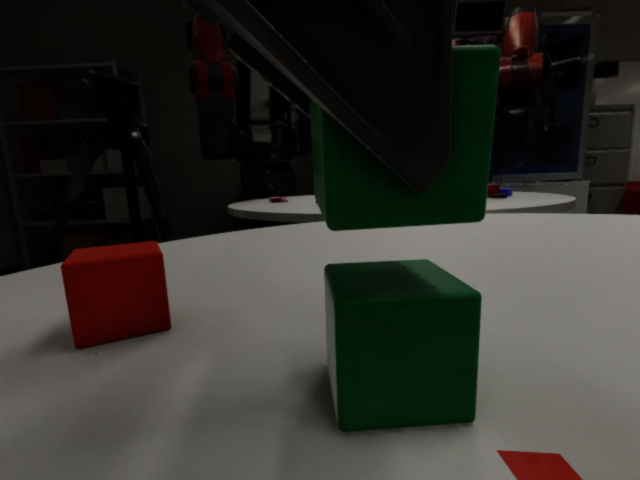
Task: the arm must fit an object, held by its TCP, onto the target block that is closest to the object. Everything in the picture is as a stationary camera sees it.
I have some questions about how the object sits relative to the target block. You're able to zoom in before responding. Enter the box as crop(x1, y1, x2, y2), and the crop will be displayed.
crop(240, 120, 530, 410)
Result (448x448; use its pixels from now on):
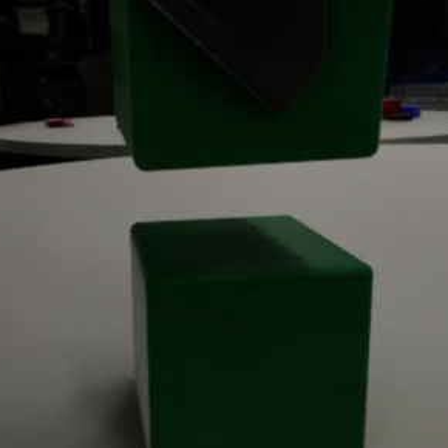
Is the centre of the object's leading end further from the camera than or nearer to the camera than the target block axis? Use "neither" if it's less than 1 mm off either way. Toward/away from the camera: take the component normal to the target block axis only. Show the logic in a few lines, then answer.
Bottom at [226, 139], target block at [232, 238]
Gap along the axis ≈ 26.0 mm
Pushed straight on, it lands at [227, 244]
Its miss has a component of 5.5 px nearer to the camera
Scale that way ≈ 1.1 px/mm
Offset = 5.5 / 1.1 = 5.0 mm
=> Nearer
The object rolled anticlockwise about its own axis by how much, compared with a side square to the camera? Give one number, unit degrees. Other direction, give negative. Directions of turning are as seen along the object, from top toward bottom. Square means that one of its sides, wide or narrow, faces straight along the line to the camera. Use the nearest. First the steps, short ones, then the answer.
Across its bottom, its midline runs from [124, 145] to [325, 133]
Square to the camera, that would run from [125, 139] to [334, 139]
So it's rolled about 16° anticlockwise
=> +16
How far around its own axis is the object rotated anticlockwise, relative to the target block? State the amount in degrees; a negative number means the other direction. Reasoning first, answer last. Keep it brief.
Across its bottom, its midline runs from [124, 145] to [325, 133]
Matched to the target block, that would run from [123, 144] to [326, 134]
So it's rolled about 1° anticlockwise
=> +1
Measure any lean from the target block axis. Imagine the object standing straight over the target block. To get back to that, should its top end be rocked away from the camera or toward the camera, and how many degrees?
Away from the camera, 8 degrees.
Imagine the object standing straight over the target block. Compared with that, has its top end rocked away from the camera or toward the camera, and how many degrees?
Toward the camera, 8 degrees.
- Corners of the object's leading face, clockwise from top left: [116, 124], [287, 115], [380, 159], [135, 175]
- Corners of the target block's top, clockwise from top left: [130, 221], [291, 212], [374, 263], [147, 276]
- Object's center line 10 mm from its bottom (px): [227, 97]
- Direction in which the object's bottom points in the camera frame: [0.04, 0.95, 0.31]
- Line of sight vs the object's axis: 77°
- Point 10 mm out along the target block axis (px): [232, 200]
